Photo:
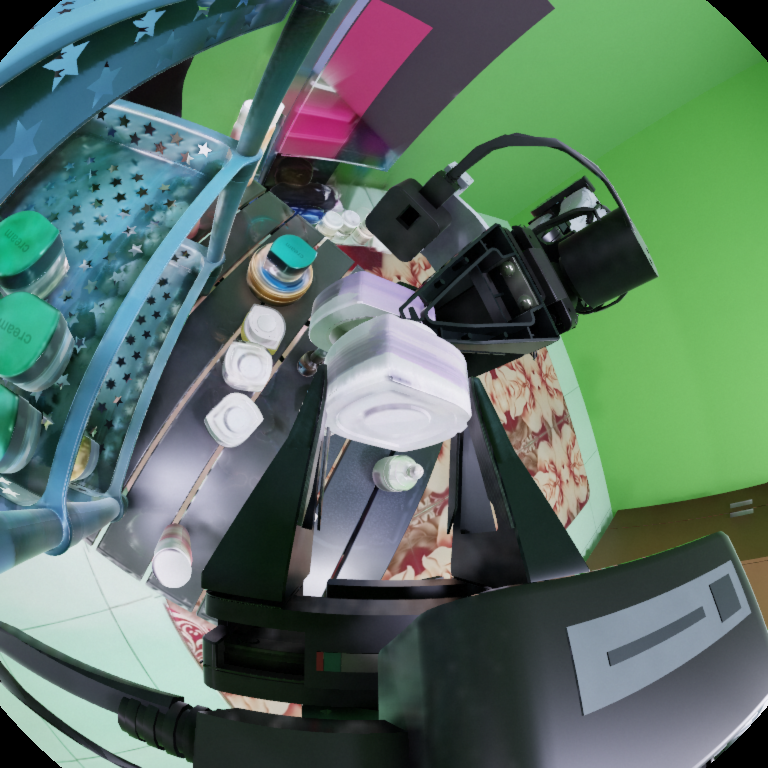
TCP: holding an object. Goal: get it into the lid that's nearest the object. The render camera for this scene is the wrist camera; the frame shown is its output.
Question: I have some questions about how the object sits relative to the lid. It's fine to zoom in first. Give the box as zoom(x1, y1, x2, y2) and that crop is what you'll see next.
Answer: zoom(260, 190, 510, 440)
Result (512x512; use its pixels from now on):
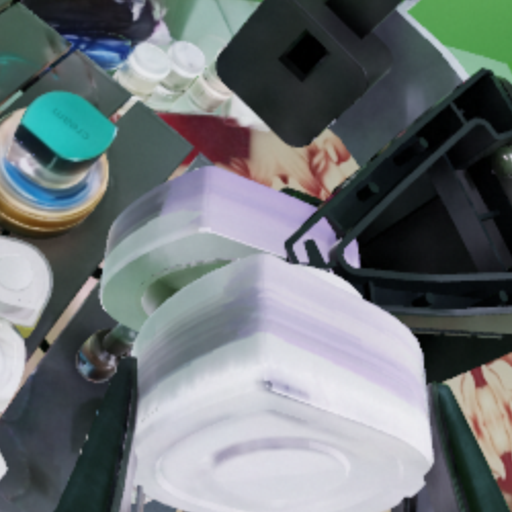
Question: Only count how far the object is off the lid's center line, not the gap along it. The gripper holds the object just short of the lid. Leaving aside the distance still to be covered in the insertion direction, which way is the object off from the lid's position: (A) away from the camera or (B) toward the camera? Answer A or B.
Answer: B
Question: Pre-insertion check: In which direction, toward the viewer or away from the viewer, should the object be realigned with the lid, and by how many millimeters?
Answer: Away from the viewer, 8.3 mm
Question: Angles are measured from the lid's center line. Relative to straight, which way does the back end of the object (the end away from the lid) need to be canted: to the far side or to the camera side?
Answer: Far side
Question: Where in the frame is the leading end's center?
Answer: (278, 323)
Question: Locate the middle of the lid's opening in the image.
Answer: (231, 308)
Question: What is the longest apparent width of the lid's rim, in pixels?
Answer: 180
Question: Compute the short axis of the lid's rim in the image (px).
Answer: 77
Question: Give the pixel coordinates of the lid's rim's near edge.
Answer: (229, 264)
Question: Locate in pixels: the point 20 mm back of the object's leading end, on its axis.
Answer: (279, 412)
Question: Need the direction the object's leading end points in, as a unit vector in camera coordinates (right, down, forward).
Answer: [0.00, -0.86, 0.51]
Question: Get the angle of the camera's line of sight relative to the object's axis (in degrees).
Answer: 53
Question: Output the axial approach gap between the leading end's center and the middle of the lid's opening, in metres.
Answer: 0.0072
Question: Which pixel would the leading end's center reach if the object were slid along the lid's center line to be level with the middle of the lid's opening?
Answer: (278, 290)
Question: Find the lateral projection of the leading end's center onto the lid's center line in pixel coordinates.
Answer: (230, 339)
